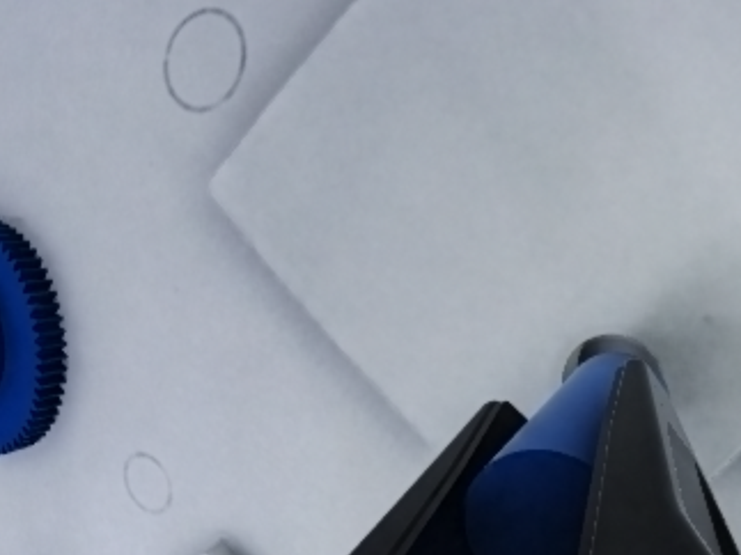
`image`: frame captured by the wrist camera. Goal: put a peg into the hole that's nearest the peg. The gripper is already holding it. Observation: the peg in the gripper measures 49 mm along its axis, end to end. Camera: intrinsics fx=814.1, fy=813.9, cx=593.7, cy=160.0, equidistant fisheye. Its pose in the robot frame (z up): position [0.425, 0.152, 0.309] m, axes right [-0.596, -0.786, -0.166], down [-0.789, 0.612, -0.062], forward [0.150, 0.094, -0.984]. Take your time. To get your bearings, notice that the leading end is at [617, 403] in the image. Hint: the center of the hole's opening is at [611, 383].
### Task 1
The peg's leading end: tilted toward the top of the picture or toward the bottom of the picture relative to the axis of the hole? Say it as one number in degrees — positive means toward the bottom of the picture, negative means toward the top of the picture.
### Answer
-1.0
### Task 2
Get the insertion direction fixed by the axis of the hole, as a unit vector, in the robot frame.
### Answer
[0.00, 0.00, -1.00]
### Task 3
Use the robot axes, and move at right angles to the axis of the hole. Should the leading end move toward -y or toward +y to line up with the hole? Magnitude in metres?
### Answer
+y, 0.0024 m
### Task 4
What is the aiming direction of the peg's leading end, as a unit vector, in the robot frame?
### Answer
[0.01, -0.02, -1.00]
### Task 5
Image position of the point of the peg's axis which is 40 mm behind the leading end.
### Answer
[561, 497]
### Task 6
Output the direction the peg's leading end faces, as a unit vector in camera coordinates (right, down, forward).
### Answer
[0.17, 0.04, 0.98]
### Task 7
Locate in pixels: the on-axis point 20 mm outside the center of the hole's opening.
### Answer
[591, 411]
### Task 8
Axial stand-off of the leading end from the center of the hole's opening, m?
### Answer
Unclear when looking along the axis: about 0.0020 to 0.0170 m. A look from the side would settle it.
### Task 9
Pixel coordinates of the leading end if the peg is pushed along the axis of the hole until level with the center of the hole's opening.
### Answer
[629, 383]
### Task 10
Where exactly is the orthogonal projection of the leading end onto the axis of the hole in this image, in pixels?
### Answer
[597, 403]
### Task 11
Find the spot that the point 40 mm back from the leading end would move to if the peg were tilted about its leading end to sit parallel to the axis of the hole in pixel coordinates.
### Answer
[563, 491]
